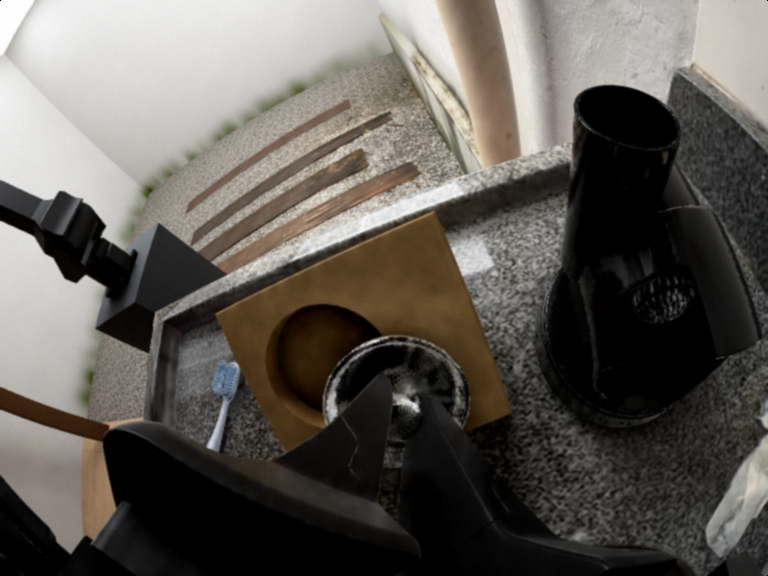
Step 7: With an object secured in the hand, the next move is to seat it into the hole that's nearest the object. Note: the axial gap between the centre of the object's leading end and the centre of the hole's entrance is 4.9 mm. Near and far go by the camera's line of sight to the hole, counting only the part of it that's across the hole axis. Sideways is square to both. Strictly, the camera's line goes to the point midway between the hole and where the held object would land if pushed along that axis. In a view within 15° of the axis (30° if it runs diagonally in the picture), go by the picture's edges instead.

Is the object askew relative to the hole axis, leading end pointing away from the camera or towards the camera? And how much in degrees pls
Away, 5°
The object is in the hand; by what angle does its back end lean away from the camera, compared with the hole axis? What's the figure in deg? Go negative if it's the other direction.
-5
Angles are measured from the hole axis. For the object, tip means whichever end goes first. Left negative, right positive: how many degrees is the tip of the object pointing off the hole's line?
-8°
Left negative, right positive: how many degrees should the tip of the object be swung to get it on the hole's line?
8°
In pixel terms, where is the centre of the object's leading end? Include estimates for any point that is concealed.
[395, 398]
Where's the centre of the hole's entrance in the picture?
[326, 371]
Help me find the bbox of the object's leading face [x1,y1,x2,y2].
[329, 334, 460, 452]
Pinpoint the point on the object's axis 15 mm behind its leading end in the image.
[400, 420]
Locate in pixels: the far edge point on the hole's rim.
[305, 421]
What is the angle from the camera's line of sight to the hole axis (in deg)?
28°
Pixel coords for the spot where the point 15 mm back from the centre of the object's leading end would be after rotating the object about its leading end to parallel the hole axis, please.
[390, 421]
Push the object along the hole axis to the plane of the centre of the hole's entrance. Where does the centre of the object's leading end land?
[397, 391]
